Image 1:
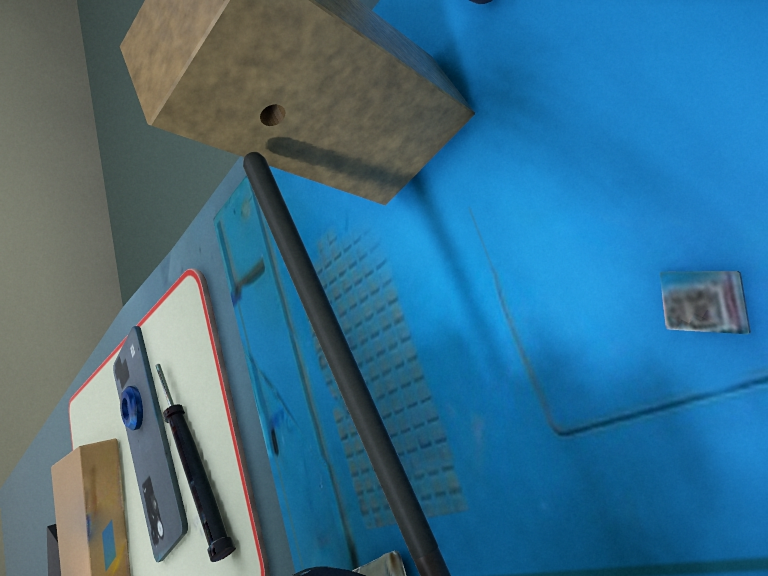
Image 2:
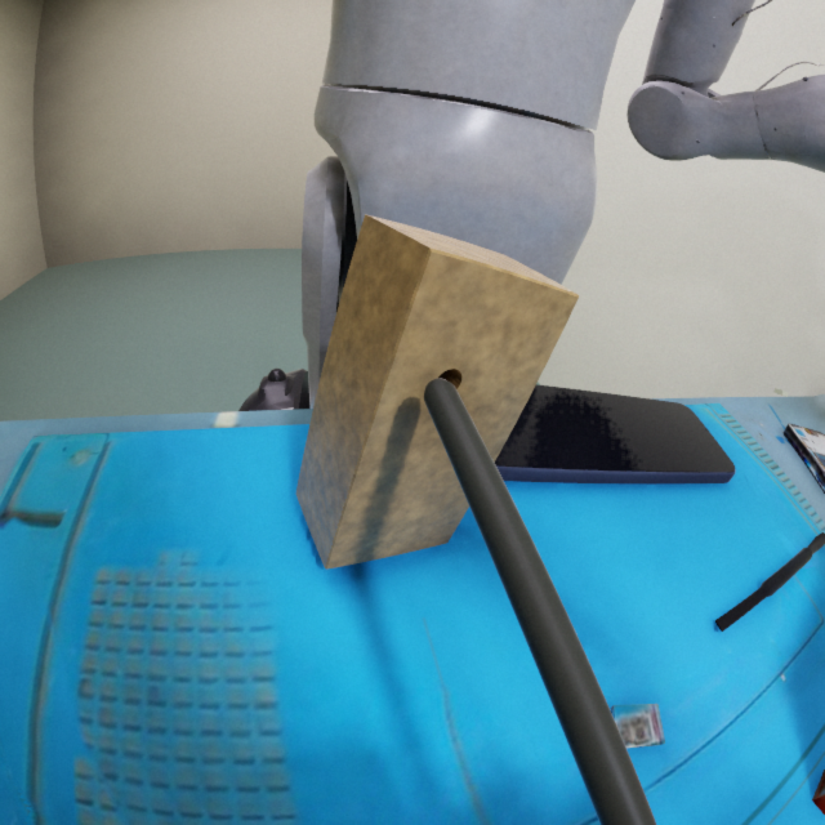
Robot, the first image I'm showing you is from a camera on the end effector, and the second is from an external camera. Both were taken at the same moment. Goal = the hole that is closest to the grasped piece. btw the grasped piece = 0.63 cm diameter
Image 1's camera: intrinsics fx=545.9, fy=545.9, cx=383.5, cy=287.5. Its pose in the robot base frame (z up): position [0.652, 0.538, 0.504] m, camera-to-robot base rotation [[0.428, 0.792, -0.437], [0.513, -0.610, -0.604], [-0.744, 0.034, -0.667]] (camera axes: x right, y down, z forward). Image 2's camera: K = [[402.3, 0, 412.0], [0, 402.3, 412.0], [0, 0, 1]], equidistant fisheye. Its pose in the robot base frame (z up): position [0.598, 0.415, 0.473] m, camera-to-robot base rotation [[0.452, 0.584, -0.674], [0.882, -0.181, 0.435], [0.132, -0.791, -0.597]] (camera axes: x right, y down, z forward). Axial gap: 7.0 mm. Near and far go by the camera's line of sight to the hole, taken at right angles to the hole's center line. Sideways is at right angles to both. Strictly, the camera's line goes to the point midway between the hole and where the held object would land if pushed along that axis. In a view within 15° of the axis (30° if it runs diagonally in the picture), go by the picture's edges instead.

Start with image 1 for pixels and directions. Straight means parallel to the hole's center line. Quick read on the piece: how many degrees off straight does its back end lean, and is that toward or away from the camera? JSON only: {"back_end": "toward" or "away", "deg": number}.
{"back_end": "away", "deg": 11.9}
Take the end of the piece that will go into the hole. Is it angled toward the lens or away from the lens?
Toward the lens
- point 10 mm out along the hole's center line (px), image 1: [285, 140]
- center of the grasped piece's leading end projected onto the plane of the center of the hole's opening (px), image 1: [242, 136]
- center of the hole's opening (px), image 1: [272, 115]
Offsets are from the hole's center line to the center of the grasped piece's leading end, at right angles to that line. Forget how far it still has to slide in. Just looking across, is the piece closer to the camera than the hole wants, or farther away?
farther away
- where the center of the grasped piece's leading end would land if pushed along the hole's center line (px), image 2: [418, 366]
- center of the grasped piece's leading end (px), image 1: [250, 154]
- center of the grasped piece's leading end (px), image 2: [434, 384]
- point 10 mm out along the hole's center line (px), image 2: [473, 408]
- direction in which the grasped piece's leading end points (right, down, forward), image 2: [-0.27, -0.70, 0.66]
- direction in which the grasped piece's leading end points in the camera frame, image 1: [-0.42, -0.88, 0.24]
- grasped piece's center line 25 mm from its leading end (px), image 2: [484, 490]
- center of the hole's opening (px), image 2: [448, 382]
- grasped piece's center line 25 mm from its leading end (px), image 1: [285, 233]
